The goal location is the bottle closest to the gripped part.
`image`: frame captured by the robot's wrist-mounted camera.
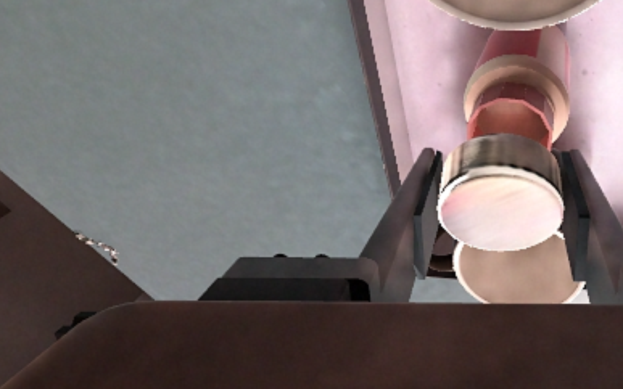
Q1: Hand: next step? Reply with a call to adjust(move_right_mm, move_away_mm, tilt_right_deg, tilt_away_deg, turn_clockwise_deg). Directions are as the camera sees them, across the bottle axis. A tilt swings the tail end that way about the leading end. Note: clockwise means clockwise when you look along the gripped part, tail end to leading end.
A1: adjust(-0.3, 0.5, -9, -11, 0)
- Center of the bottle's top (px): [509, 137]
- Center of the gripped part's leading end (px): [501, 173]
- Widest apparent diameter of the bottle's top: 86 px
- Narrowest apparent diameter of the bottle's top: 73 px
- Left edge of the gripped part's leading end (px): [443, 167]
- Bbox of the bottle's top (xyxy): [467, 98, 552, 172]
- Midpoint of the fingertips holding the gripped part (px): [501, 178]
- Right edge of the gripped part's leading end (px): [558, 180]
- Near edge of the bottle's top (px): [517, 98]
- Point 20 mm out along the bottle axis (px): [502, 165]
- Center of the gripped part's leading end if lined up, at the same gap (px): [500, 174]
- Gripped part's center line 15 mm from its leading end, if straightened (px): [495, 200]
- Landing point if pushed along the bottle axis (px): [509, 136]
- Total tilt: 14 degrees
